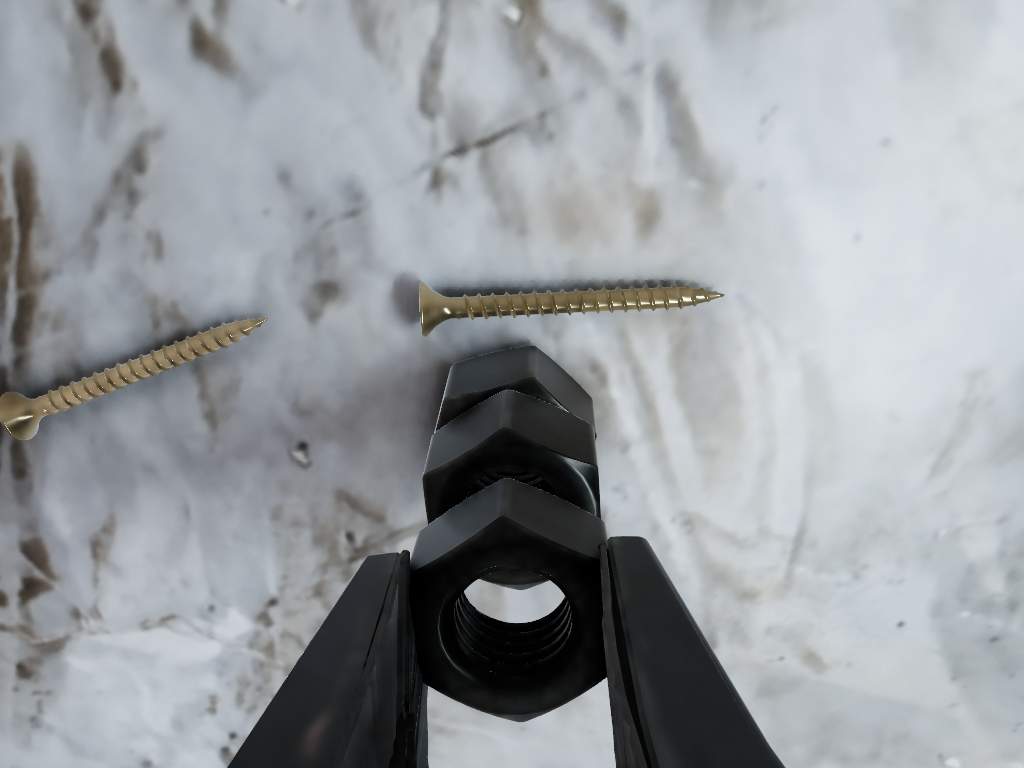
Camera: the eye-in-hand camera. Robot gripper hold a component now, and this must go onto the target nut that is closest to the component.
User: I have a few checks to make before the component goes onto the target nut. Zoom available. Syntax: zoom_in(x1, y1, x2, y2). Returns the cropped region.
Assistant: zoom_in(290, 310, 680, 700)
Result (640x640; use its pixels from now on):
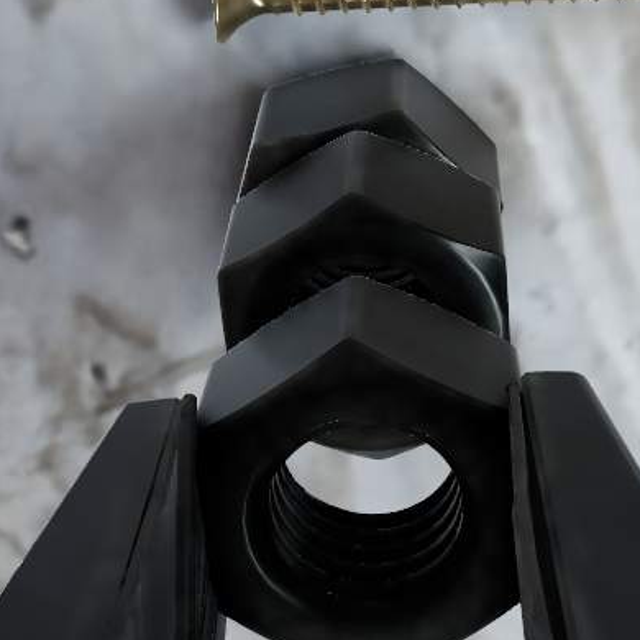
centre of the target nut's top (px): (366, 342)
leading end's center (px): (369, 427)
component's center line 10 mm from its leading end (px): (365, 506)
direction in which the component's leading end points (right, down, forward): [0.03, -0.29, 0.96]
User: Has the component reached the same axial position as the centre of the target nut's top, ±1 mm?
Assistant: no
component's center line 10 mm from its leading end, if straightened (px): (365, 529)
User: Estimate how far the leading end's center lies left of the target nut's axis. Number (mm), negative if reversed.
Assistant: -1
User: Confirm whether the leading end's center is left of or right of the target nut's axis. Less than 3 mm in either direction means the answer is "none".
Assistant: none
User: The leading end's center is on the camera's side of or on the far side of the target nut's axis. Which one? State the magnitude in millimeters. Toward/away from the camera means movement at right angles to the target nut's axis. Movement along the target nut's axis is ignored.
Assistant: 3 mm to the far side
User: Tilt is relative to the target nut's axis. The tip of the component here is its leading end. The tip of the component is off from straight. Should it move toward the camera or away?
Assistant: toward
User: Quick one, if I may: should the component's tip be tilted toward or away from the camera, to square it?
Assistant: Toward
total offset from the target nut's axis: 3 mm
